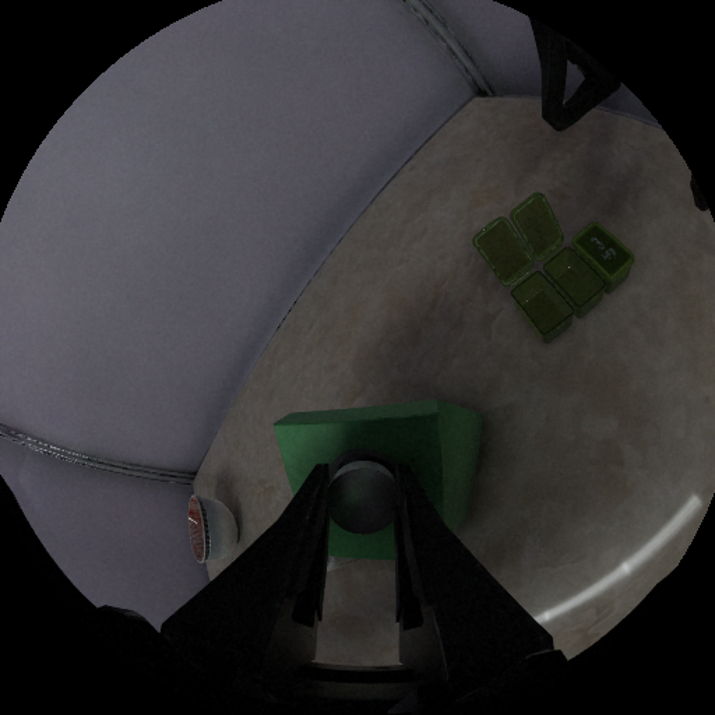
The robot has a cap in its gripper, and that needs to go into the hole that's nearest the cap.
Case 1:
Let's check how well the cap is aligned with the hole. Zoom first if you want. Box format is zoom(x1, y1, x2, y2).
zoom(290, 410, 430, 550)
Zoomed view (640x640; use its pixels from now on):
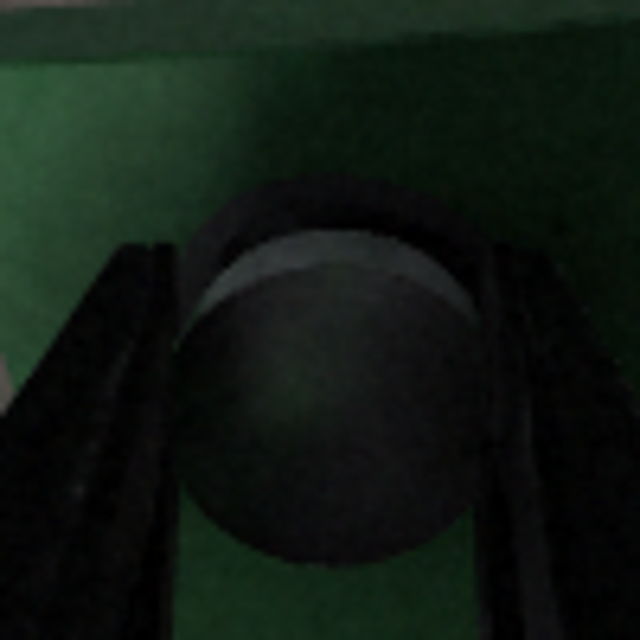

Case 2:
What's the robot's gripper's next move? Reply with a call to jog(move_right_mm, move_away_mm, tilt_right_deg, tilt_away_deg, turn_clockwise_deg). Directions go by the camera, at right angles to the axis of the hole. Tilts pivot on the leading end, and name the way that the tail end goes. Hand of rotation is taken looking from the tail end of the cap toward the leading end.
jog(0.0, 0.5, -6, 21, 0)

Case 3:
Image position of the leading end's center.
(335, 376)

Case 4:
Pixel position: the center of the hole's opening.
(350, 337)

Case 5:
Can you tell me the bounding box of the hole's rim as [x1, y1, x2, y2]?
[201, 203, 506, 454]

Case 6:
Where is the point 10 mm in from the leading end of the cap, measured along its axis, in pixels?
(333, 412)

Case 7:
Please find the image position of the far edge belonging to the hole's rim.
(307, 442)

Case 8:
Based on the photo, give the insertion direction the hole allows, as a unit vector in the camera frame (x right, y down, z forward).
[0.24, -0.12, 0.96]

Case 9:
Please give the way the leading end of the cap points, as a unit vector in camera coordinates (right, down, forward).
[0.03, 0.19, 0.98]

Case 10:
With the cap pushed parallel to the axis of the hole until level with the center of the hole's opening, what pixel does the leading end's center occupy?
(351, 334)

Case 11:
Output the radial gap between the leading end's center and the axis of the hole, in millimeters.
0
